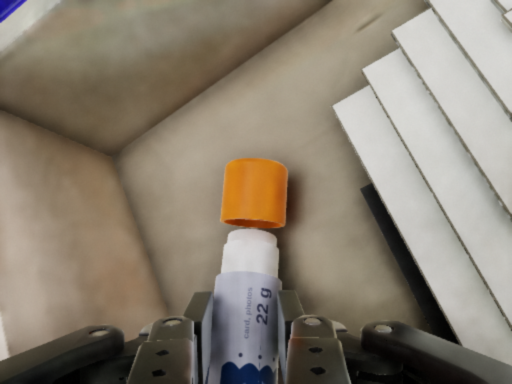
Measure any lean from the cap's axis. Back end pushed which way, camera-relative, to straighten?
Away from the camera.

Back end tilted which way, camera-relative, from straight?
Toward the camera.
